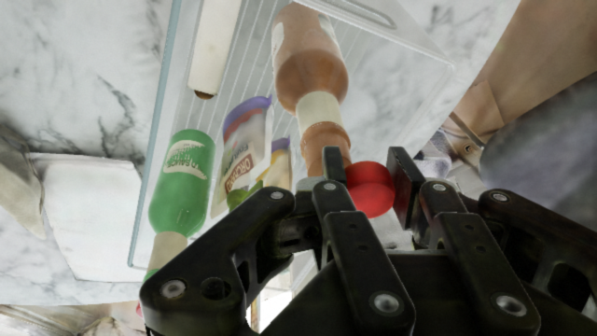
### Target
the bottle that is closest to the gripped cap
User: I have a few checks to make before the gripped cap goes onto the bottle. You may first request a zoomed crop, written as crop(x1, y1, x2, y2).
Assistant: crop(260, 70, 460, 270)
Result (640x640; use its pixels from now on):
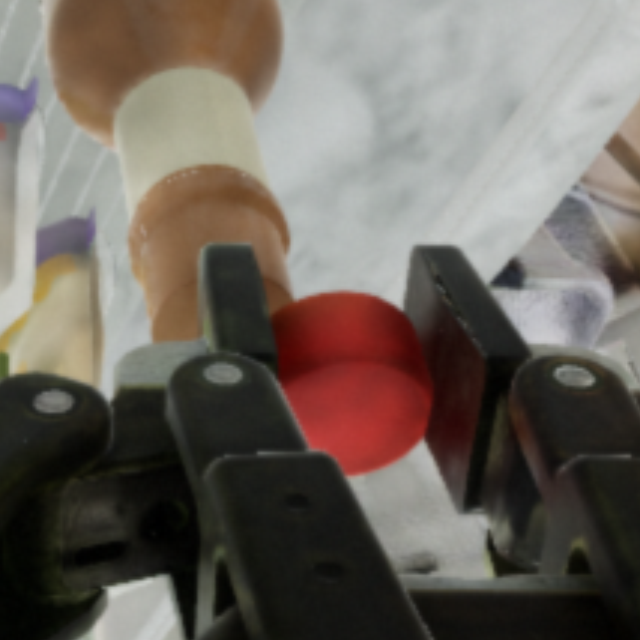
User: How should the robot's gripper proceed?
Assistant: Swing the gripped cap's tail end 4° right, pivoting on its leading end. Shift the gripped cap 14.1 mm left and 1.4 mm to the far side. Then push it straight on.
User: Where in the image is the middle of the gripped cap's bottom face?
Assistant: [330, 356]
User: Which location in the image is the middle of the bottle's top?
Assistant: [224, 329]
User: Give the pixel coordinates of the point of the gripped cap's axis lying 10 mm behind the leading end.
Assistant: [339, 408]
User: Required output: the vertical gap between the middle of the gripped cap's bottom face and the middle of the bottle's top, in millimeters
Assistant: 11.7 mm
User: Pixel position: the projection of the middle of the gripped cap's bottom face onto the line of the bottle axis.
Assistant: [234, 384]
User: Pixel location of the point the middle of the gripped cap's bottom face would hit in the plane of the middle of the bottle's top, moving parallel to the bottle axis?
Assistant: [315, 301]
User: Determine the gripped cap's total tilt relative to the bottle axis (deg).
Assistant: 4°
